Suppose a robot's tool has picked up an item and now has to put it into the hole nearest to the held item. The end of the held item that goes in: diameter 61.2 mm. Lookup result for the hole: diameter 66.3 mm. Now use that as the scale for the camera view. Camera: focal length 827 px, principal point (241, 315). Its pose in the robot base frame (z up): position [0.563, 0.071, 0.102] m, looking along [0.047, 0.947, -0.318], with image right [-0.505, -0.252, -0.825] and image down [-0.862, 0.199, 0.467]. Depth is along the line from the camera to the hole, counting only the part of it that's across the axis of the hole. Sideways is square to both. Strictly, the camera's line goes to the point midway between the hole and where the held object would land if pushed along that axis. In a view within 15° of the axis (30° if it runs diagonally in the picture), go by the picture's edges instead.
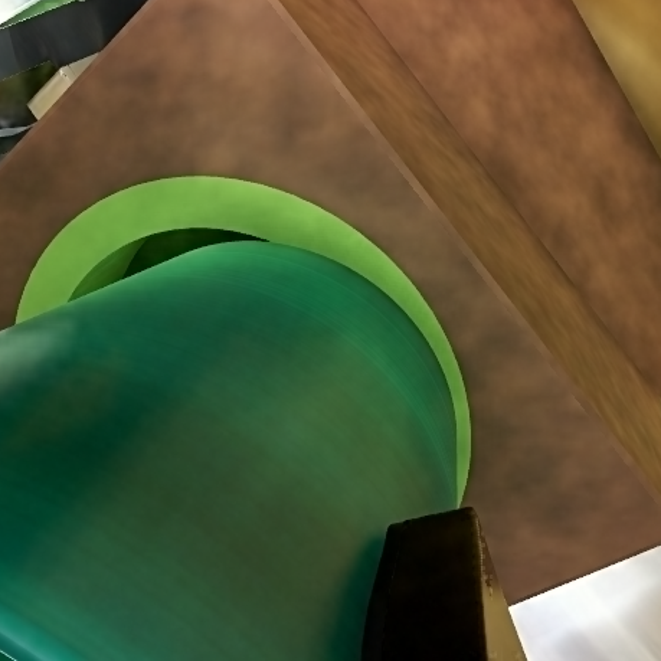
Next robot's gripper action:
Shift the item 6.0 mm left and 12.1 mm to the far side. Then slide it straight in.

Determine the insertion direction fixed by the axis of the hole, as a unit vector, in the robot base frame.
[0.16, 0.67, -0.73]

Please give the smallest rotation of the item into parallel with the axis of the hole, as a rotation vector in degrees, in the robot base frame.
[0, 1, 1]

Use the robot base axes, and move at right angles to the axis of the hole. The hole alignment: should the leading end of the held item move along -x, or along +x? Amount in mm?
+x, 1.5 mm
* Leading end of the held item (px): (271, 411)
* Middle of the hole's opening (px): (219, 418)
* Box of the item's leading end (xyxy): [111, 239, 454, 561]
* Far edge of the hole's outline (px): (134, 532)
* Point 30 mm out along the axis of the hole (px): (138, 516)
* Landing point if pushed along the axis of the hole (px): (285, 392)
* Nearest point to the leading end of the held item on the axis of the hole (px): (203, 437)
